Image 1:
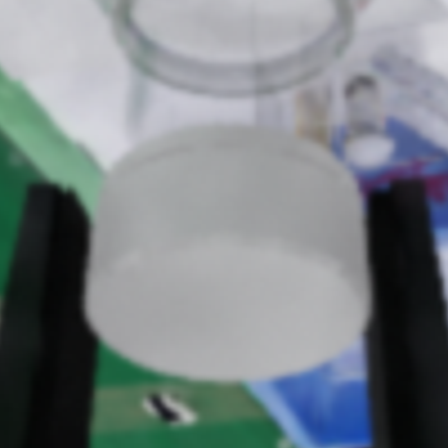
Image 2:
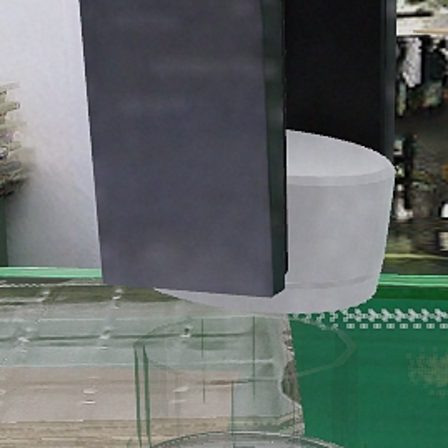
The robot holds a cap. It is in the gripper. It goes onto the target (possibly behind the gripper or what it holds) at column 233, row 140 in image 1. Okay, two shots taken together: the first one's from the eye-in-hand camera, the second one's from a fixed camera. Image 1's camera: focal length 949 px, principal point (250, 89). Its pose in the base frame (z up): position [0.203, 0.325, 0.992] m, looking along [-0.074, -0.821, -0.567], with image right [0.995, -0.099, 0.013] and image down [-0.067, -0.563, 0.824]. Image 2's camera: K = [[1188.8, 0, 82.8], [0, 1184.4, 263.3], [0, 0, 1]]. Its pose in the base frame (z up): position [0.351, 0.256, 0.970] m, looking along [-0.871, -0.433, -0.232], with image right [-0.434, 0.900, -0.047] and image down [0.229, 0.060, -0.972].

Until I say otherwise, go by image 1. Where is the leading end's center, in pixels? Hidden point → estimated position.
(230, 207)
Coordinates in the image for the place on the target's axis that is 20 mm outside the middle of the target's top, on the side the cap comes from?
(234, 261)
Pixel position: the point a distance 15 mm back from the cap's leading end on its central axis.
(228, 297)
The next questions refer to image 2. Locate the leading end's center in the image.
(244, 270)
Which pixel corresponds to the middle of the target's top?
(243, 344)
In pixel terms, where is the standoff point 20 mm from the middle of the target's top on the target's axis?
(241, 213)
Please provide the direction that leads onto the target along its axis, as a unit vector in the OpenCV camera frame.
[0.05, 0.97, 0.23]
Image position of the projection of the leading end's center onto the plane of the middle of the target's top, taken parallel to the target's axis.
(245, 343)
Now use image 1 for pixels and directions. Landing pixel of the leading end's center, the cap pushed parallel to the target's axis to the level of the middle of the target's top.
(230, 140)
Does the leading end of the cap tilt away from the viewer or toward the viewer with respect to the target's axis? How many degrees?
Away, 8°
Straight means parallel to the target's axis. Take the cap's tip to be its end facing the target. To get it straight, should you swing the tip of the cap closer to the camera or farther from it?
closer
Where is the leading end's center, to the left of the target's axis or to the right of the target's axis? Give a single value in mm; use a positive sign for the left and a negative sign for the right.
0.5
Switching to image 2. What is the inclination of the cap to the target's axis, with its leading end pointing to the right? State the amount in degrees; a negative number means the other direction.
-8
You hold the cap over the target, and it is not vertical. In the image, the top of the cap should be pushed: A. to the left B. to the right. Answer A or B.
A
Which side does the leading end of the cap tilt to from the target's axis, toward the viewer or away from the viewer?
Away
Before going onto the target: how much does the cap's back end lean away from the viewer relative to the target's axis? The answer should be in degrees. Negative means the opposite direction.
-3
